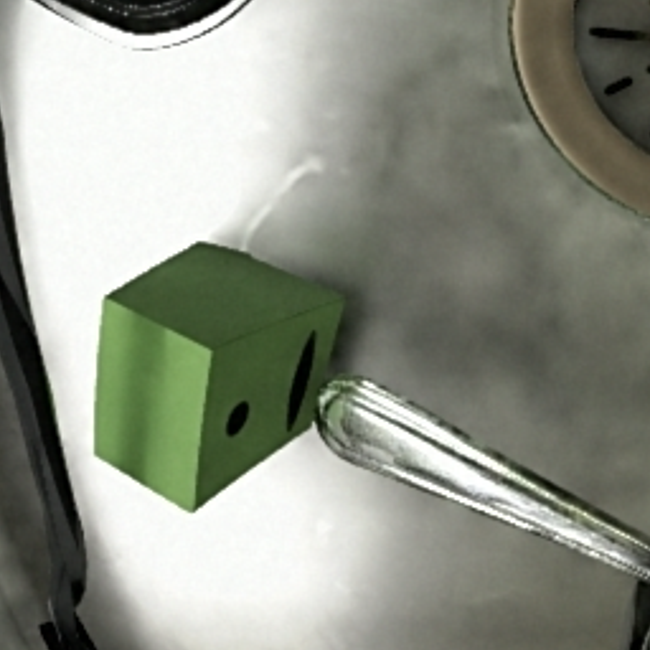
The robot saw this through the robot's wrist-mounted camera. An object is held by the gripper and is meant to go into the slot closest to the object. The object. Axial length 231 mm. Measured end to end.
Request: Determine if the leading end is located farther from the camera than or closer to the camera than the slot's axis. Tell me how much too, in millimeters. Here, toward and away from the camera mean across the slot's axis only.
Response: 0.2 mm closer
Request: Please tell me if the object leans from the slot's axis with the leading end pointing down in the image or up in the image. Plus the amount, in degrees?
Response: 0°
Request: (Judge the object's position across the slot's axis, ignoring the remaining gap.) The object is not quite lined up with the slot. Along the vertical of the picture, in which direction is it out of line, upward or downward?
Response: Downward
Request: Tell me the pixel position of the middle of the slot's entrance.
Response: (300, 382)
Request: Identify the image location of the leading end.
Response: (316, 399)
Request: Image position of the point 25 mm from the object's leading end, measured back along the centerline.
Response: (404, 442)
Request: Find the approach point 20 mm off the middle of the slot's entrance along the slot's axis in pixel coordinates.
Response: (368, 415)
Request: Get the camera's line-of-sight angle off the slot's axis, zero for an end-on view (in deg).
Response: 65
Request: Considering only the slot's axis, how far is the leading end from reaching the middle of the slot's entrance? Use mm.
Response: 6.0 mm
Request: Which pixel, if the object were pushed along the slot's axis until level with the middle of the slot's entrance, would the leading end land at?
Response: (296, 390)
